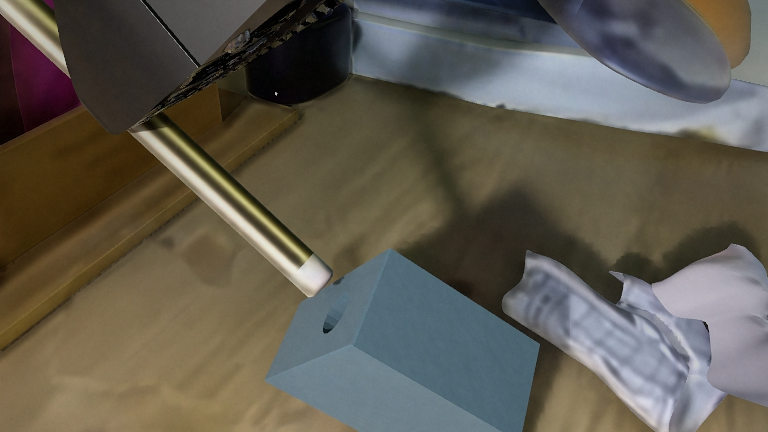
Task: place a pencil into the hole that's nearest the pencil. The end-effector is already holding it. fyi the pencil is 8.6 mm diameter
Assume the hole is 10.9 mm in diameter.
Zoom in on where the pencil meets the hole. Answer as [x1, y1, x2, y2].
[200, 170, 400, 370]
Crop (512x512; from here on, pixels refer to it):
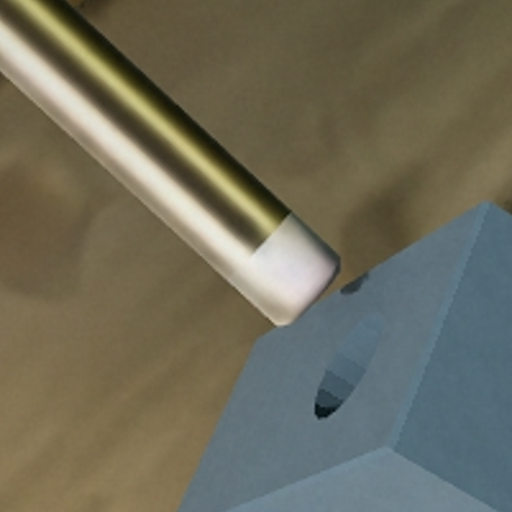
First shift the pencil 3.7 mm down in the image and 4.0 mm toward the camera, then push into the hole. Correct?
No. Swing the pencil's rear end 12 deg down in the image and 8 deg toward the camera, pivoting on its leading end. Then make that move, and guide it straight in.
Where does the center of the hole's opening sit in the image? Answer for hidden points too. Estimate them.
[348, 364]
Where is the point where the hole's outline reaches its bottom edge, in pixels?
[316, 418]
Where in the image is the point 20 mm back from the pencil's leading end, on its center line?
[153, 146]
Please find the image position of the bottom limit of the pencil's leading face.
[282, 331]
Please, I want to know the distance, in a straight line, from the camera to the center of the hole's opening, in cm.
14.4 cm
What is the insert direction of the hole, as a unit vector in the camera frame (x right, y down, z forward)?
[0.80, 0.53, 0.28]
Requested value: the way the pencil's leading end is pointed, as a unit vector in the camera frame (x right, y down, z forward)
[0.72, 0.69, 0.10]
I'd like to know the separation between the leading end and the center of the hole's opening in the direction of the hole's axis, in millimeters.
4.9
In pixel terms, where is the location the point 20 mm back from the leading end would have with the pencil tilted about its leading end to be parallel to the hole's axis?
[126, 183]
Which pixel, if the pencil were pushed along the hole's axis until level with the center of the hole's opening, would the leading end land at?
[358, 322]
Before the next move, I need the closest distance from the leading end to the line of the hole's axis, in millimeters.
5.5
